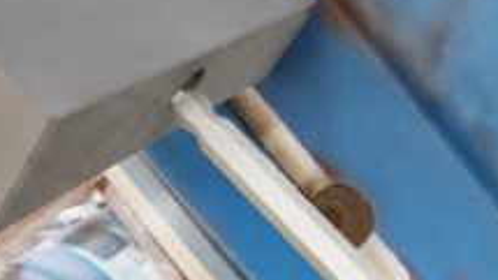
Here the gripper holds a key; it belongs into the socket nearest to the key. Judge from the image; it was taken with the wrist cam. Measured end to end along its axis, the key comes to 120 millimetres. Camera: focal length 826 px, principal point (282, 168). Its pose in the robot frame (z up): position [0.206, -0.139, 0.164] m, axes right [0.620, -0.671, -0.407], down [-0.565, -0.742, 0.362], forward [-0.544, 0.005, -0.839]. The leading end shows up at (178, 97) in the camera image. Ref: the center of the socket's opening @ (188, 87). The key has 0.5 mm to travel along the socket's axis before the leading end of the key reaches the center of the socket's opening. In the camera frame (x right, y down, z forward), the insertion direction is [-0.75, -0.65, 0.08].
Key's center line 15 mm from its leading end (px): (252, 172)
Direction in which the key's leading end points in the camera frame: [-0.68, -0.70, 0.21]
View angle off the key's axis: 70 degrees
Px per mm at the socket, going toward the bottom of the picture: 7.0
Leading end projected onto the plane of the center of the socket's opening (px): (176, 94)
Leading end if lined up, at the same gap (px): (191, 89)
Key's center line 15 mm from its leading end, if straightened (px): (260, 167)

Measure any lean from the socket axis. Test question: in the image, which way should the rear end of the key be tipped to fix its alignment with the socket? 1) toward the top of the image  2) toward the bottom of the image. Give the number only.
1

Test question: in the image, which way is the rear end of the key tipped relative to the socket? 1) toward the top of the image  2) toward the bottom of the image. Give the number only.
2

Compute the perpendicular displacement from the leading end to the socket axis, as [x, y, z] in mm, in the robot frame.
[0.1, 0.0, -3.4]

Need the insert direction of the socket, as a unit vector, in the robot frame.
[-0.14, 0.99, 0.00]

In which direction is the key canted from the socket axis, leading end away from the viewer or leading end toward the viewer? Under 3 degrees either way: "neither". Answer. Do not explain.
Away

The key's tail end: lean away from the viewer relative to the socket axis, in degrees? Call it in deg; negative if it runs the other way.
-7

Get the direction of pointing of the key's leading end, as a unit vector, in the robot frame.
[-0.14, 0.98, -0.15]

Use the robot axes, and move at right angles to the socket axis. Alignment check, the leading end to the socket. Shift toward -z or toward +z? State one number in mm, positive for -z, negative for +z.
3.4
